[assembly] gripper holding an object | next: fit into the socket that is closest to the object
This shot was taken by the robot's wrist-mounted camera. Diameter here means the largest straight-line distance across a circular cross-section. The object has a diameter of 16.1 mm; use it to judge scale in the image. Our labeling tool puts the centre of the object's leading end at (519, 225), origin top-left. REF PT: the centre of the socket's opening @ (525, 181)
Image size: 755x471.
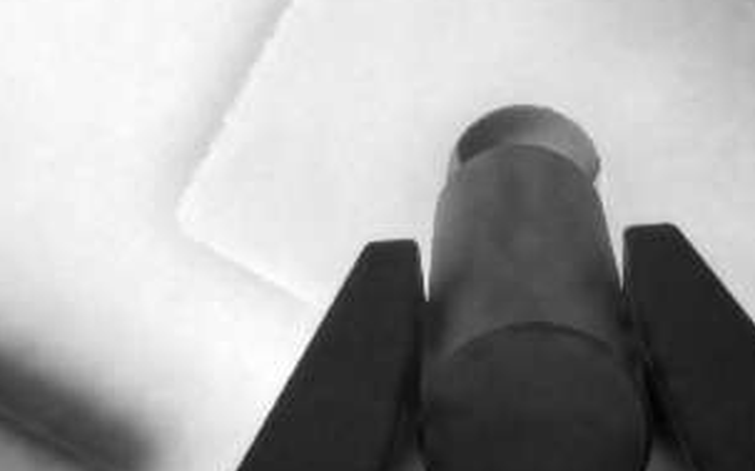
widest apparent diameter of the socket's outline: 157 px
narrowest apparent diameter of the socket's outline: 148 px
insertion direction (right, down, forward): [0.08, -0.23, 0.97]
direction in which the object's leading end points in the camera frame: [0.01, -0.22, 0.98]
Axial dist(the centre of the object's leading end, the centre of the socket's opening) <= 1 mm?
no
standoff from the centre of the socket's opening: 25.7 mm
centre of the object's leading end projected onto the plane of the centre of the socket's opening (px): (529, 152)
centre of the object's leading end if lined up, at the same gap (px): (515, 258)
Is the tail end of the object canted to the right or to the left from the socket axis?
right
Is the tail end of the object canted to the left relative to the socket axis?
no
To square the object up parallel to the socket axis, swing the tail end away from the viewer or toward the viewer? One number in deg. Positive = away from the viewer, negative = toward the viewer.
1
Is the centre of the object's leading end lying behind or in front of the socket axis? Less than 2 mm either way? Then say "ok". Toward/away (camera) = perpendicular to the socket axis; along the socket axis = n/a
in front
